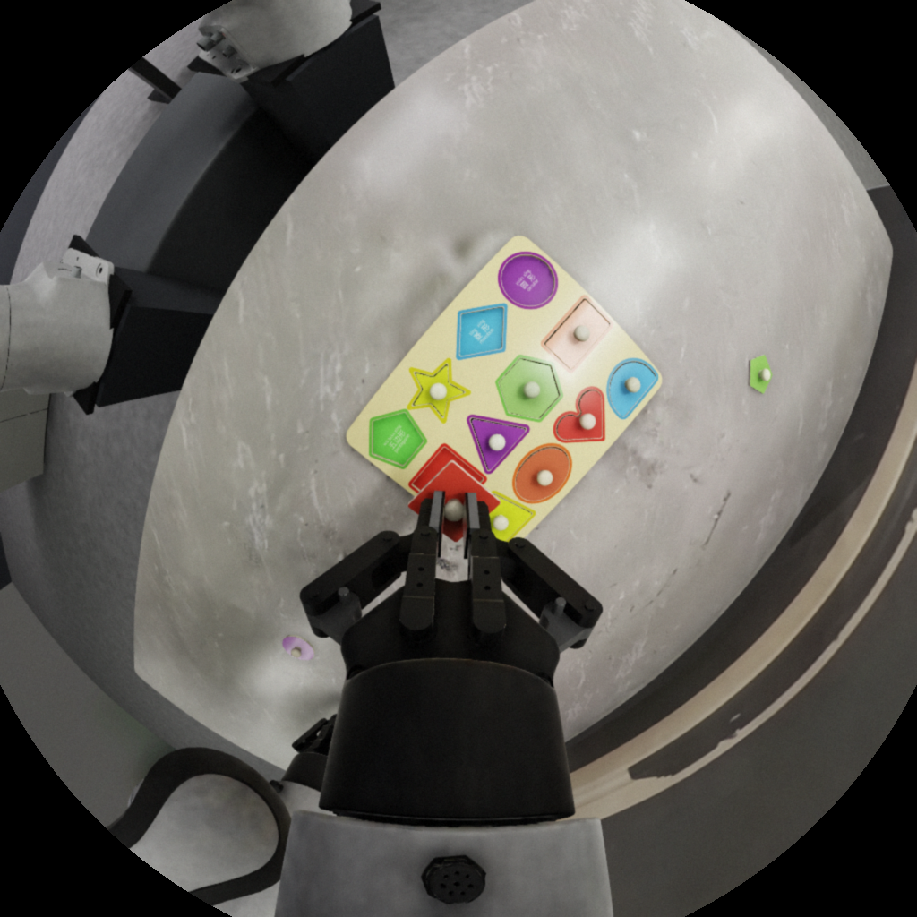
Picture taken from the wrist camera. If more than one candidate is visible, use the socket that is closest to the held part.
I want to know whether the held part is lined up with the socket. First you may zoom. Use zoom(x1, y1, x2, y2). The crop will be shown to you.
zoom(370, 390, 590, 610)
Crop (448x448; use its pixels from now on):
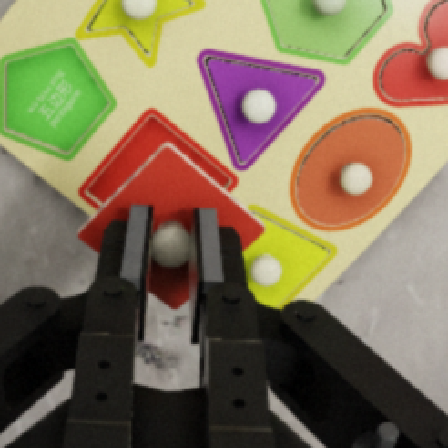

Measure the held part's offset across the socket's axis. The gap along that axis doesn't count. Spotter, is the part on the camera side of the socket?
Yes

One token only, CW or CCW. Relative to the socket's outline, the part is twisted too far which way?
CW

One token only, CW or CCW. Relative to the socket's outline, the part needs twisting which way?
CCW
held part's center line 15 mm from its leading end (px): (170, 253)

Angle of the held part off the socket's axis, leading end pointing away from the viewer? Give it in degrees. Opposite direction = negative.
-7
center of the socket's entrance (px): (158, 186)
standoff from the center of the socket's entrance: 71.3 mm
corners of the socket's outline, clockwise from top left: (151, 114), (232, 180), (164, 254), (84, 192)
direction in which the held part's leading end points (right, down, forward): [0.00, -0.39, 0.92]
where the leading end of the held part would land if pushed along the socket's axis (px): (171, 160)
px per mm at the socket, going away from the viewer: 2.3
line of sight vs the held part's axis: 30°
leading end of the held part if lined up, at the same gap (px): (154, 261)
